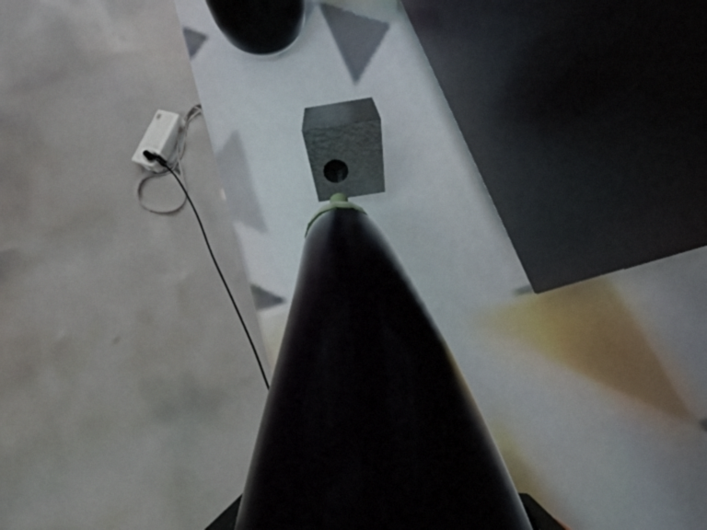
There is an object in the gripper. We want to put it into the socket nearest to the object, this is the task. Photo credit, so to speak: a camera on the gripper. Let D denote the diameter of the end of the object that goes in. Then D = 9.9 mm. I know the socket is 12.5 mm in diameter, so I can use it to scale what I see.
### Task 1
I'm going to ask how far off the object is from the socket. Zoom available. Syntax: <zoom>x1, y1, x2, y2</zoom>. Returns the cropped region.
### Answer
<zoom>260, 140, 390, 270</zoom>
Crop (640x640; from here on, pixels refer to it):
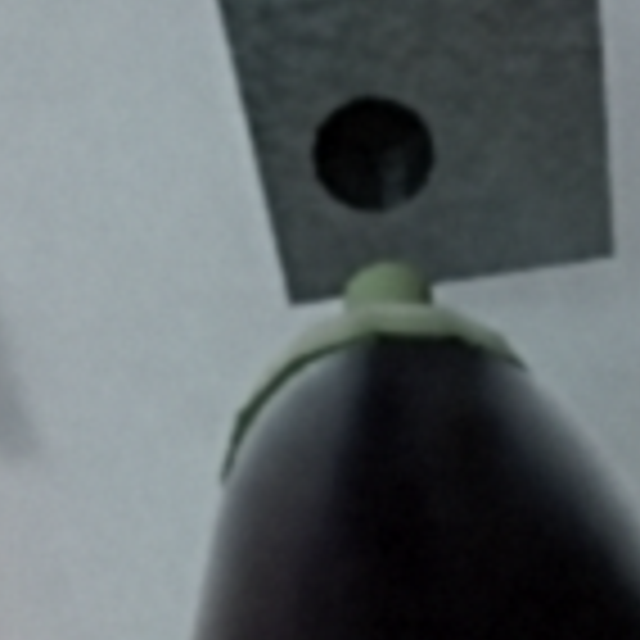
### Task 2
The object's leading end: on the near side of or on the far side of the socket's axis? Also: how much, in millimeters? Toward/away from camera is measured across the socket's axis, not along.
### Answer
far side, 2.8 mm
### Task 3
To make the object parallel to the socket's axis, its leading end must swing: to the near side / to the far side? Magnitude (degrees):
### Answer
far side, 1°
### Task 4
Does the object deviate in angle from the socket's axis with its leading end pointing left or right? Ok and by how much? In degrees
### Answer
right, 1°
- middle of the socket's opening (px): [373, 156]
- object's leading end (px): [389, 303]
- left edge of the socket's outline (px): [311, 159]
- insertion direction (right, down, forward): [-0.08, -0.69, 0.72]
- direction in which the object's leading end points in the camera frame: [-0.06, -0.70, 0.71]
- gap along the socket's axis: 23.0 mm
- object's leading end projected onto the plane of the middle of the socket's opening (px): [379, 182]
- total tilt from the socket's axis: 1°
